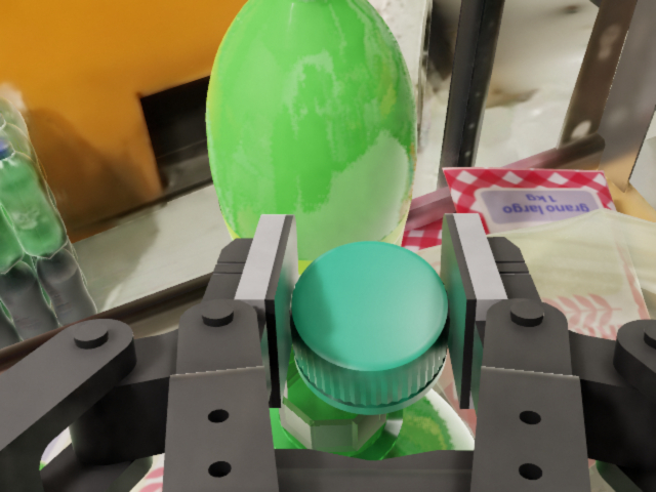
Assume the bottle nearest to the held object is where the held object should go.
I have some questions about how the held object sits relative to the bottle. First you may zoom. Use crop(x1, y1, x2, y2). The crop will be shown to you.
crop(240, 190, 530, 480)
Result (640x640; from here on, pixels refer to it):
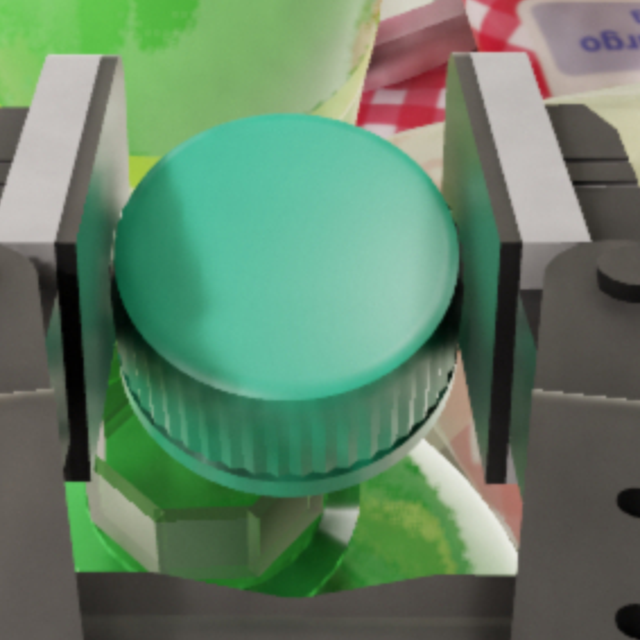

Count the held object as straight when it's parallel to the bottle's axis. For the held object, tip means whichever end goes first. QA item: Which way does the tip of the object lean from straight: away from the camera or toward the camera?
The tip leans 3° away from the camera.

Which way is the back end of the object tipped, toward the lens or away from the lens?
Toward the lens

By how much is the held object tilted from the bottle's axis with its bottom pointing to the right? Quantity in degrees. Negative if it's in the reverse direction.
1

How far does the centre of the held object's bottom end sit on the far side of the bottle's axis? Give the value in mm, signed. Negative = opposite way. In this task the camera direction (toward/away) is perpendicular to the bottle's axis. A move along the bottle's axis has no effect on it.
-2.0

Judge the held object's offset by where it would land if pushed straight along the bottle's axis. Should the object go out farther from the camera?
Yes

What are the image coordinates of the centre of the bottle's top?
(202, 411)

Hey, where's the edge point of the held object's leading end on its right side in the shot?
(456, 339)

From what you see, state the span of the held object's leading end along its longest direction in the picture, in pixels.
337

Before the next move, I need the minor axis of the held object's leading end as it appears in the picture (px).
291

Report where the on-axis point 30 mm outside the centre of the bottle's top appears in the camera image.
(194, 230)

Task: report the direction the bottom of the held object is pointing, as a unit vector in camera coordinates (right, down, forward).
[0.05, 0.62, 0.79]

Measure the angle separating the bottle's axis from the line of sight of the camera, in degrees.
31

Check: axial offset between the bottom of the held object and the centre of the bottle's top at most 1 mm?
No

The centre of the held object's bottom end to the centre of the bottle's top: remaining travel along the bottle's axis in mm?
15.3 mm

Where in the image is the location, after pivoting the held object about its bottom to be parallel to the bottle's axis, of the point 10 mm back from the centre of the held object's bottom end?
(288, 279)

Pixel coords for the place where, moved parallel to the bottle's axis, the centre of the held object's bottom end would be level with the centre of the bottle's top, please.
(284, 427)
